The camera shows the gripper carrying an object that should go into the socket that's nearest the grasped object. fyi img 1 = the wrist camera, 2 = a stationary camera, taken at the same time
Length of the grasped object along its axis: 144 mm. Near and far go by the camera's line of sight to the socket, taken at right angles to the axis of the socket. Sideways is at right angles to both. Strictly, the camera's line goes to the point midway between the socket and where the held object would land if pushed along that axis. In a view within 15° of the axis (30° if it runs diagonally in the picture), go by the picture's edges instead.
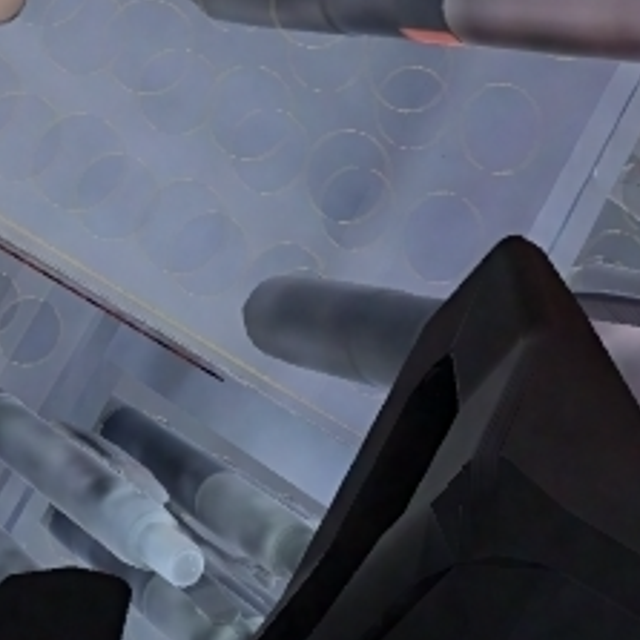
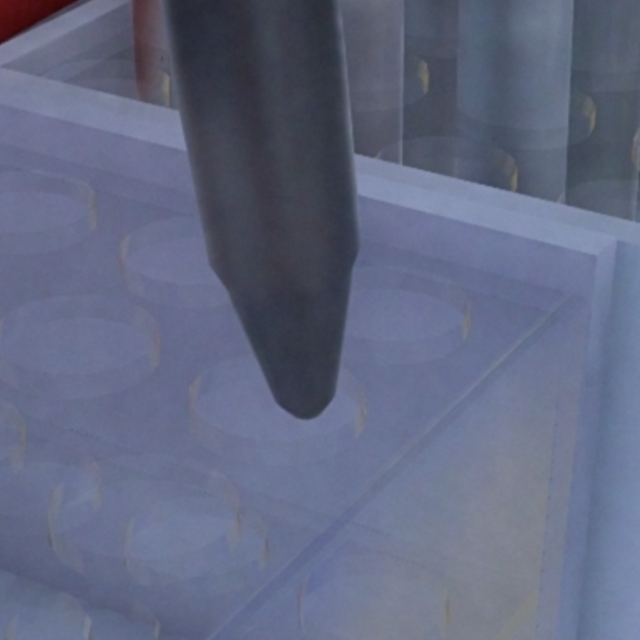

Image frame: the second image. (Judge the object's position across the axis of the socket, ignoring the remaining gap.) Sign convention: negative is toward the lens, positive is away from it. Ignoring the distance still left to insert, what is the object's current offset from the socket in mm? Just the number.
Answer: -5.3
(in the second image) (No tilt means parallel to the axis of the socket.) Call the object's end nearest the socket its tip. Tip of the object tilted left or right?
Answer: Right
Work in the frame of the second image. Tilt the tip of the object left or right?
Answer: Left
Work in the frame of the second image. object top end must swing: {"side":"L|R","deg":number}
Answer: {"side":"R","deg":9}
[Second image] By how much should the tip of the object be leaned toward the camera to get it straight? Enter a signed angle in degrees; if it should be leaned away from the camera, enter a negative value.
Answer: 7°
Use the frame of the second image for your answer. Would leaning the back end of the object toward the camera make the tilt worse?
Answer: Yes
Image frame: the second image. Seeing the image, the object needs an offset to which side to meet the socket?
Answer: The left
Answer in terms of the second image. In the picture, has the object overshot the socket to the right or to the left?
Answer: It has overshot to the right.
